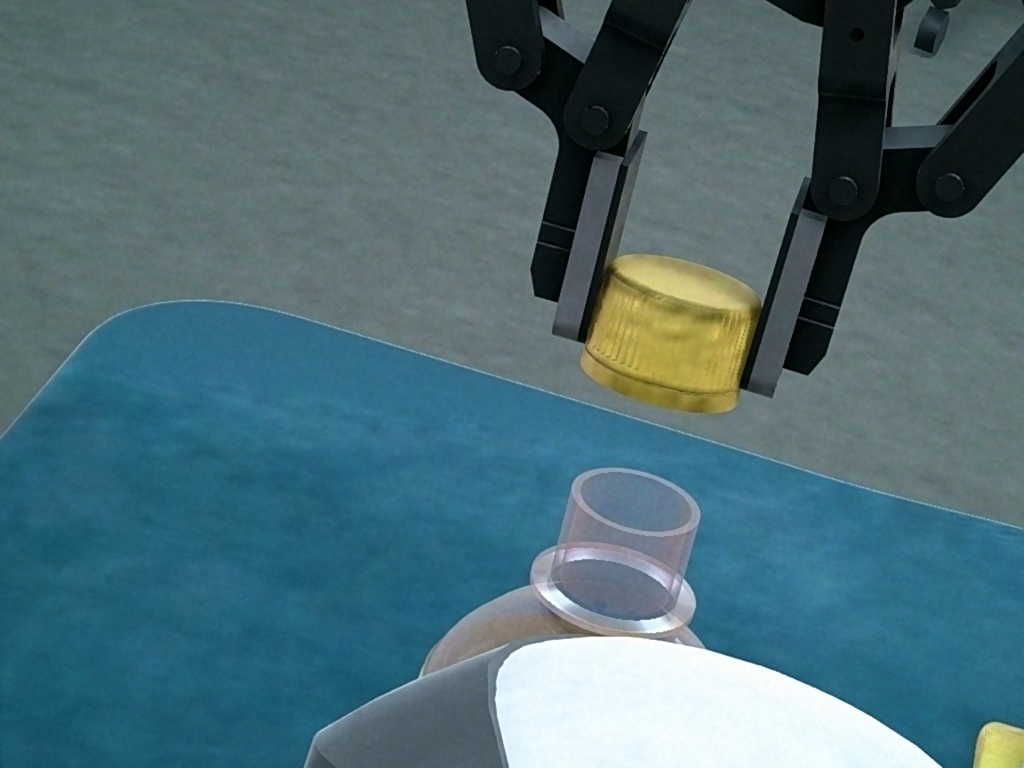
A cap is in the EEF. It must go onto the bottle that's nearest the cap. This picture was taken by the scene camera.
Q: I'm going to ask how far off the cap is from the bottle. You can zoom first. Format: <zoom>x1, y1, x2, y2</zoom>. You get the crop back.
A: <zoom>470, 210, 840, 580</zoom>
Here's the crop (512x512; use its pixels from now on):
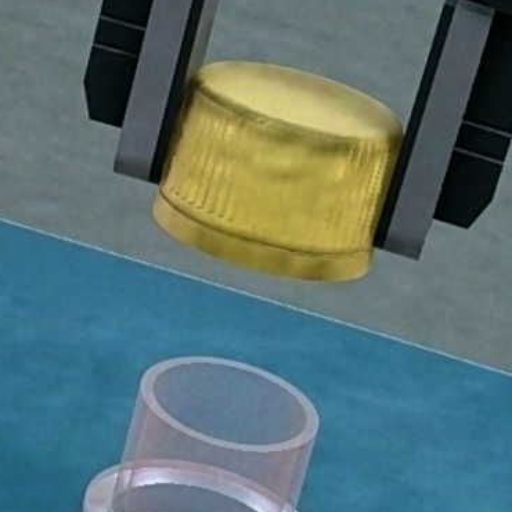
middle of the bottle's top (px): [230, 402]
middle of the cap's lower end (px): [261, 236]
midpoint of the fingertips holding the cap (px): [286, 152]
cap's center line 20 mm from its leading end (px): [299, 99]
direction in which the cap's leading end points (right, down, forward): [-0.24, 0.92, 0.31]
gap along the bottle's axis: 0.025 m
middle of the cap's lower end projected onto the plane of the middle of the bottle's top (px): [219, 392]
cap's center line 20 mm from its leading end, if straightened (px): [297, 106]
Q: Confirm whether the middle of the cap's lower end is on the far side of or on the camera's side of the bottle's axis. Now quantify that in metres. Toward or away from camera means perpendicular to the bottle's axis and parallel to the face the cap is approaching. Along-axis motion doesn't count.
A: far side, 0.002 m
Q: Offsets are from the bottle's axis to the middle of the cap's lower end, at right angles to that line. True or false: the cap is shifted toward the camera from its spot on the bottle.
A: False
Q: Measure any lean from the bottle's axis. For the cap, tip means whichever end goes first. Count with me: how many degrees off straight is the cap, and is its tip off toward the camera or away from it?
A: 8 degrees, toward the camera.
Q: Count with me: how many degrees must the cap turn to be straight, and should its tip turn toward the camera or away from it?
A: 8 degrees, away from the camera.
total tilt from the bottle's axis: 8 degrees
